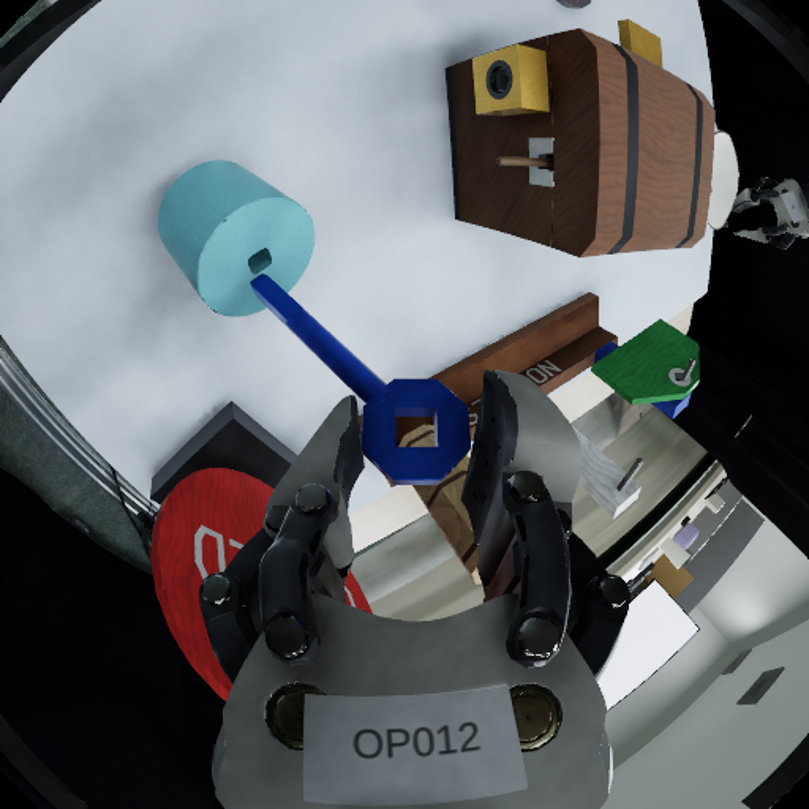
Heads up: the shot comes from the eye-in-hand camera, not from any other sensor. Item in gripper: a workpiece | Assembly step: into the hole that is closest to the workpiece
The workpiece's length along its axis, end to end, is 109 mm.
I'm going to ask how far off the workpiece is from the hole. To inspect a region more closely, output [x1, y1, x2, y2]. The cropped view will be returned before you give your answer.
[190, 200, 350, 360]
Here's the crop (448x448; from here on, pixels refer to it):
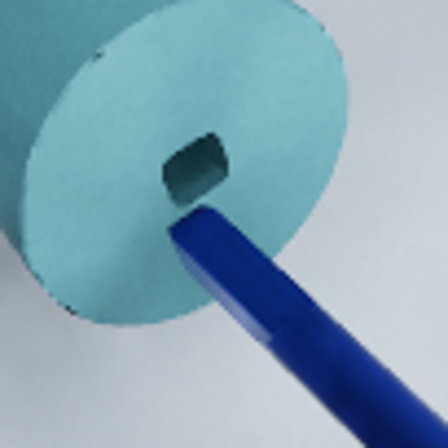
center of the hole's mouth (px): (196, 170)
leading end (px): (188, 228)
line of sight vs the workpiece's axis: 46°
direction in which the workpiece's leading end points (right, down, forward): [-0.71, -0.65, 0.26]
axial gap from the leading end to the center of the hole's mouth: 8.5 mm
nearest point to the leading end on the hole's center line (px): (222, 196)
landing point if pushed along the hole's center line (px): (163, 201)
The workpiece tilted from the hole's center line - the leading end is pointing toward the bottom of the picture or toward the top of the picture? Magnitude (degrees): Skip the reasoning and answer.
down, 2°
